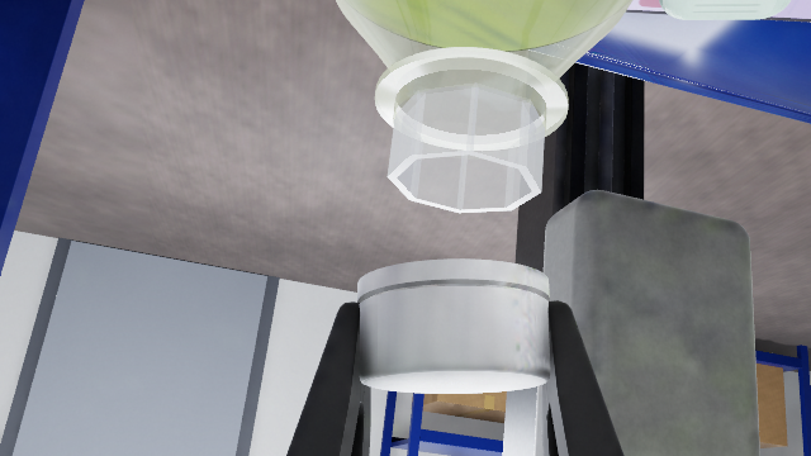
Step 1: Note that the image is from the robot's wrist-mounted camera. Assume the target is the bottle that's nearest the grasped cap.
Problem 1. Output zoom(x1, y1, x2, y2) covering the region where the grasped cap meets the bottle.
zoom(300, 116, 640, 456)
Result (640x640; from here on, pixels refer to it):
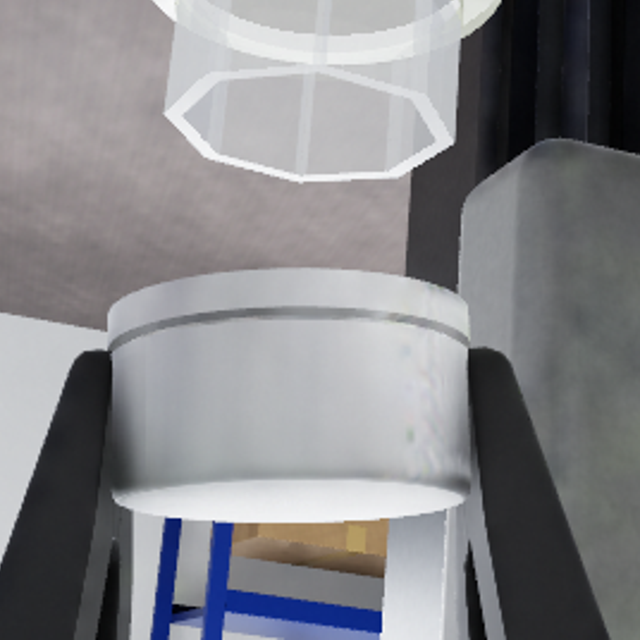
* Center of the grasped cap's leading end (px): (286, 317)
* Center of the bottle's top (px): (307, 128)
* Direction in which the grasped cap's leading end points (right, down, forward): [0.00, -0.95, 0.31]
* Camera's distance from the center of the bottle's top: 12.6 cm
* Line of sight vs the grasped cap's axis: 76°
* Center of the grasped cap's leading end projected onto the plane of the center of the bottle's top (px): (301, 161)
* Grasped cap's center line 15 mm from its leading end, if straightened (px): (270, 490)

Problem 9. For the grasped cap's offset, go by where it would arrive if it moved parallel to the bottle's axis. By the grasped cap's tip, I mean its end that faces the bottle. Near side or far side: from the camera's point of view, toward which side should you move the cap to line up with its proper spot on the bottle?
Near side

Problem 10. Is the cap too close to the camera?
No.

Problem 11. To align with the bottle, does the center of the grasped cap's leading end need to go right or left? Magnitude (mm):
Right, 0.2 mm

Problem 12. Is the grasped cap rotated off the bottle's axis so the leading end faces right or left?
Left

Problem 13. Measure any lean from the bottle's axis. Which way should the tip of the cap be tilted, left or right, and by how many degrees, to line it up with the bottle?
Right, 6 degrees

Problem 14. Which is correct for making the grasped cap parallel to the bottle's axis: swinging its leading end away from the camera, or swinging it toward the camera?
Away
